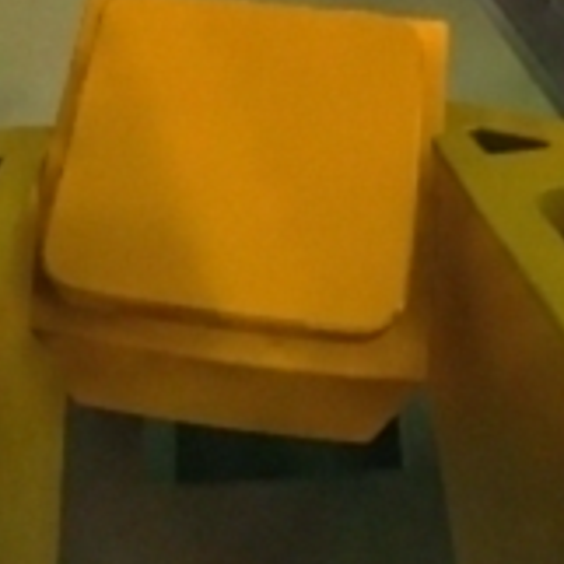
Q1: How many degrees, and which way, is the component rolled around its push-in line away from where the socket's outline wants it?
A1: 10° clockwise.
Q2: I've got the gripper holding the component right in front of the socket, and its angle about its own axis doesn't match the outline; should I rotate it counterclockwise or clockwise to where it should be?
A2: Rotate it 10° counterclockwise.
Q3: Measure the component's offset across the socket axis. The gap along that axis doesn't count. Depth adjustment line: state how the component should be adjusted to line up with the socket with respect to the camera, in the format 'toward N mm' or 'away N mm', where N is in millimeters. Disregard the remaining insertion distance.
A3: toward 2 mm
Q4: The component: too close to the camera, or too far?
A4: Too far
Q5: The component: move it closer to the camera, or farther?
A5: Closer
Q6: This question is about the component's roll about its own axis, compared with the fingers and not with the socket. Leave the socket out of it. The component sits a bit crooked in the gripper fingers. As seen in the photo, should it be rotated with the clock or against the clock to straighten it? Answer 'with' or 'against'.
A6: against
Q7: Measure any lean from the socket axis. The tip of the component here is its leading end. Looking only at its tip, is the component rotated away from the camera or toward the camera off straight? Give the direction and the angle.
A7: Away from the camera, 8°
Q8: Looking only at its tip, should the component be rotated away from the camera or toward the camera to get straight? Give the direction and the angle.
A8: Toward the camera, 8°
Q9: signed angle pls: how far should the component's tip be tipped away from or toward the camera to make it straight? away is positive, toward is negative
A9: -8°
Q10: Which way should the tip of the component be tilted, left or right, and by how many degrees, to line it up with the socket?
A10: Right, 4 degrees
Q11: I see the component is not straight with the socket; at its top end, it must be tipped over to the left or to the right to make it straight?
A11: It must be tipped to the left.
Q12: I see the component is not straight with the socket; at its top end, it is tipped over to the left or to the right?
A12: It is tipped to the right.
